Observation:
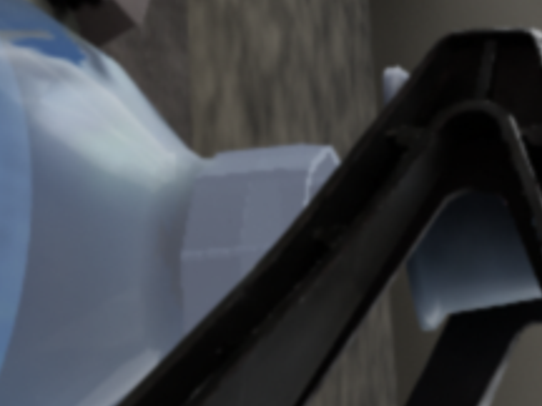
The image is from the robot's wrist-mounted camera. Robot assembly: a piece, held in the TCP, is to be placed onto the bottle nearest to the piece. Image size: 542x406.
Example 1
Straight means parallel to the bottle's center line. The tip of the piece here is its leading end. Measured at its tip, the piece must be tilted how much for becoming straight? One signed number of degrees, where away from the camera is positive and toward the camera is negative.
+6°

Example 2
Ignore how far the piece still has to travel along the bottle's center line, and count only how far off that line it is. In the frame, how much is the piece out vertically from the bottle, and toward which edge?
6 mm, toward the top edge

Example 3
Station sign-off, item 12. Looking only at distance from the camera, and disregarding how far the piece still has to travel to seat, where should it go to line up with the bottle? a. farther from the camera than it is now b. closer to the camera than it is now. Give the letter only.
a

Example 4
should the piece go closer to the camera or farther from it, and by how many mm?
farther from the camera, 8 mm

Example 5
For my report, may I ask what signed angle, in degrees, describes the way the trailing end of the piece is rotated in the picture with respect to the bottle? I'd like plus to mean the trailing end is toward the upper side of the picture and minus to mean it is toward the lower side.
+4°

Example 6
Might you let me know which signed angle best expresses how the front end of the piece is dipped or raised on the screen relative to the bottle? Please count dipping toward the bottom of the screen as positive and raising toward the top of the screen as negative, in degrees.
+4°

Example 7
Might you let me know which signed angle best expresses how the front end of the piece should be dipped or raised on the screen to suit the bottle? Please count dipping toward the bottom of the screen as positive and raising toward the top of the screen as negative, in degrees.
-4°
